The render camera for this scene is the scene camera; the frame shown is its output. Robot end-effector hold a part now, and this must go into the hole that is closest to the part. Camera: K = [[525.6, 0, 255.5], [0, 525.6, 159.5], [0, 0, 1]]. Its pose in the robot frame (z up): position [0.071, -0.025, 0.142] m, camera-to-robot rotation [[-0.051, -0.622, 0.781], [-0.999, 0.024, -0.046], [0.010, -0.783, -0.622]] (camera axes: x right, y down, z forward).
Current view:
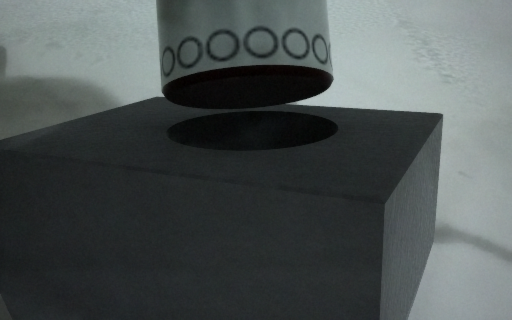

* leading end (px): [248, 94]
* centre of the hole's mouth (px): [252, 127]
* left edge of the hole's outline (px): [166, 130]
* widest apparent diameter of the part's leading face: 169 px
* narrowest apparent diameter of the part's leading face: 35 px
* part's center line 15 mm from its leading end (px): [244, 43]
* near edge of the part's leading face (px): [245, 74]
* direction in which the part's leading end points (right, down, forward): [0.07, 0.99, -0.08]
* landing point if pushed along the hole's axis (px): [249, 129]
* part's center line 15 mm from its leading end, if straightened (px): [246, 40]
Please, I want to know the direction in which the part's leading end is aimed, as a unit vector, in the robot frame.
[-0.68, -0.05, -0.73]
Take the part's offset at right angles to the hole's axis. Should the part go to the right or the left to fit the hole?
It should go to the right.
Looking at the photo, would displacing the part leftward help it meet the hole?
No
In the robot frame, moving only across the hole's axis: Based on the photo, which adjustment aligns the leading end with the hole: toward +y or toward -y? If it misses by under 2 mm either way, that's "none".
none
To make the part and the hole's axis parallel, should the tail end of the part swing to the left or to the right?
right
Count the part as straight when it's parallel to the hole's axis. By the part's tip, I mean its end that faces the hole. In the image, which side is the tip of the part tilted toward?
Right
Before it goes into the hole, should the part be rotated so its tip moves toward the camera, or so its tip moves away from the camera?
It should be rotated so its tip moves away from the camera.
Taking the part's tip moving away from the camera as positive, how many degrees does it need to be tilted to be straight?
21°
